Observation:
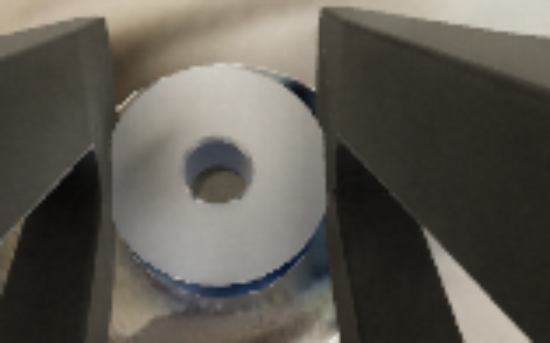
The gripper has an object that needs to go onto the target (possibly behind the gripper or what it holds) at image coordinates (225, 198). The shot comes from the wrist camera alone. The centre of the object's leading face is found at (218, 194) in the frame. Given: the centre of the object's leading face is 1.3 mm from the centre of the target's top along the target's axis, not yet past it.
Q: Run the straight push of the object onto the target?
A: Not yet. Swing the object's tail end 4 degrees toward the bottom of the picture, pivoting on its bottom. Shift the object 0.7 mm to the right. Then guide it straight on.

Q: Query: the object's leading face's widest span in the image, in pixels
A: 207 px

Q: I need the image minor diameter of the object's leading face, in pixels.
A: 199 px

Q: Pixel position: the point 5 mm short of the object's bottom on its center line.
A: (217, 181)

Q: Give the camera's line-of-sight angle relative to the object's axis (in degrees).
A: 14 degrees

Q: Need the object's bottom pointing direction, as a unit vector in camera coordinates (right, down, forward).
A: [0.04, 0.30, 0.95]

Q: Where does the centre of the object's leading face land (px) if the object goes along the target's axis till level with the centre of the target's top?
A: (219, 196)

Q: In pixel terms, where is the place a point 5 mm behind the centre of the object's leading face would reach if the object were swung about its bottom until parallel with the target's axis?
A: (217, 185)

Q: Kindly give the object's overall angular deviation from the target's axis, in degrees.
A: 4 degrees
